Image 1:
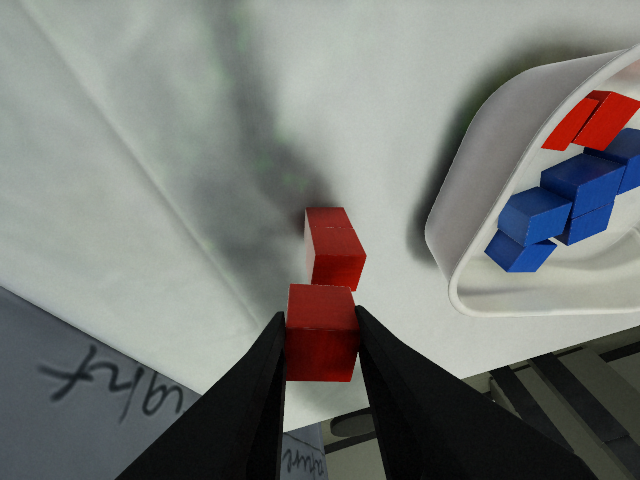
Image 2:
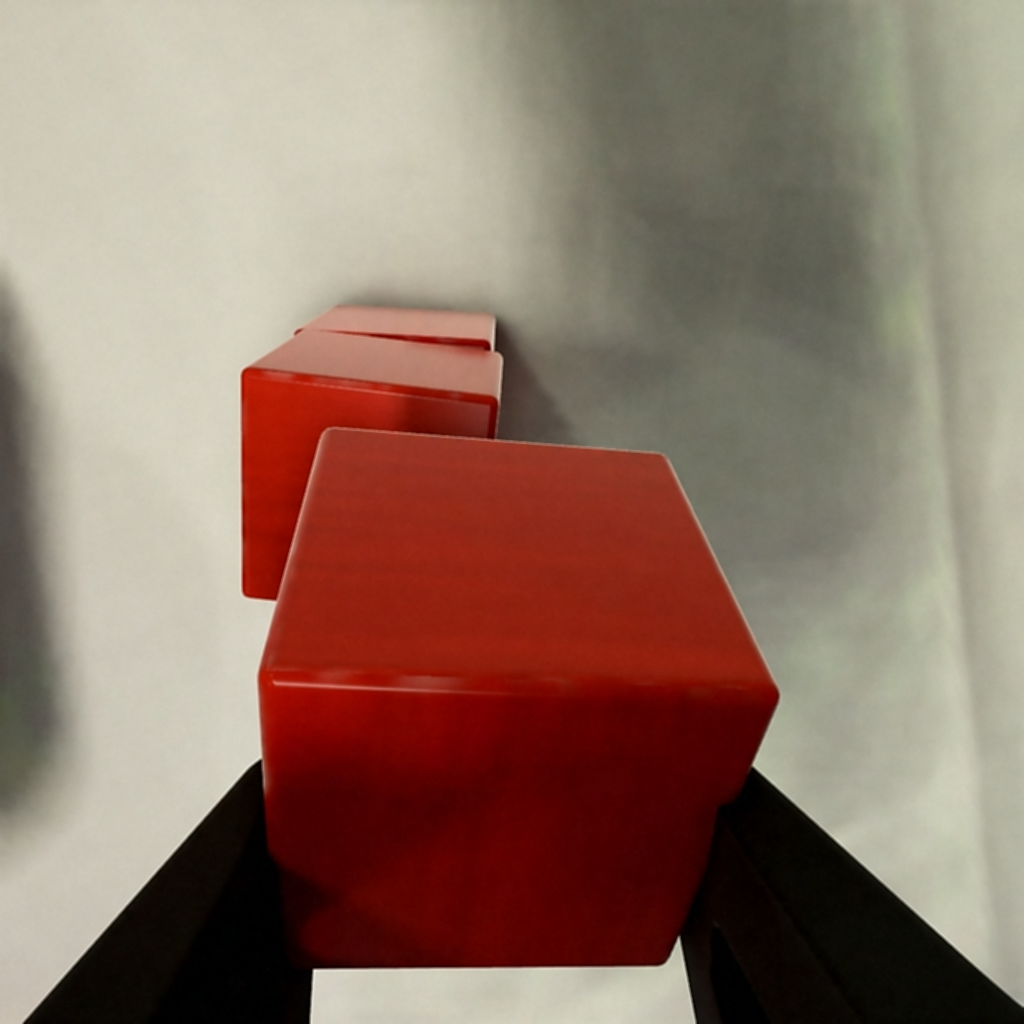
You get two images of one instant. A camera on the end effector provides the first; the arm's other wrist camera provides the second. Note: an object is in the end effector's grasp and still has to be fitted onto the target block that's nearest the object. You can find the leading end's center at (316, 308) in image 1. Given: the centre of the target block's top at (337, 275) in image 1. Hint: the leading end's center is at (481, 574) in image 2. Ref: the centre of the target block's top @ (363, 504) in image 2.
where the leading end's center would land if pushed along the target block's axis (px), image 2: (488, 495)
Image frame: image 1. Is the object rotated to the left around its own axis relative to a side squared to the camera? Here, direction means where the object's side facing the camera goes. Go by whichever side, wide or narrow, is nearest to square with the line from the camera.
no
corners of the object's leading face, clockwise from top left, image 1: (289, 282), (350, 285), (341, 332), (285, 329)
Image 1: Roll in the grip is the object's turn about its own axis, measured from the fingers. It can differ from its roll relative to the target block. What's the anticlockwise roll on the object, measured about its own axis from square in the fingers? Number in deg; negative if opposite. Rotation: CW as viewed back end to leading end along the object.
-9
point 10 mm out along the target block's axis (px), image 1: (340, 286)
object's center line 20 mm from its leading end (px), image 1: (319, 337)
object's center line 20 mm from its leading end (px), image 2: (492, 728)
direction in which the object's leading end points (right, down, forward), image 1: [-0.07, -0.41, 0.91]
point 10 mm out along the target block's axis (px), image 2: (348, 535)
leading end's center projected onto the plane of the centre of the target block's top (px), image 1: (312, 278)
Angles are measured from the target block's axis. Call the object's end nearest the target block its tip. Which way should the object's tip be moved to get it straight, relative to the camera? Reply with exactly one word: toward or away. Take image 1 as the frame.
toward
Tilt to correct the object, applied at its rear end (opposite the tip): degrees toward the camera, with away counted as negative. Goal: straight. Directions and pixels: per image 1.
-12°
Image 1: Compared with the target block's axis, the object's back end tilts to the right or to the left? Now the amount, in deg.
2° left
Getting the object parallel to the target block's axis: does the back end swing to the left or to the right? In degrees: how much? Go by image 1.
2° right
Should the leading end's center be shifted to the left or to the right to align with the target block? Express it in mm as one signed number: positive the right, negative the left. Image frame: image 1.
15.9
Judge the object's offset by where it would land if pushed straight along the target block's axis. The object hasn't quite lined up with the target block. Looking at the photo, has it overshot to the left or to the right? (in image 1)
It has overshot to the left.
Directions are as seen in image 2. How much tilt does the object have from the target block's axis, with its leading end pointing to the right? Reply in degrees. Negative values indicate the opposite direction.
-8
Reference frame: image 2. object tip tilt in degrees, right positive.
-8
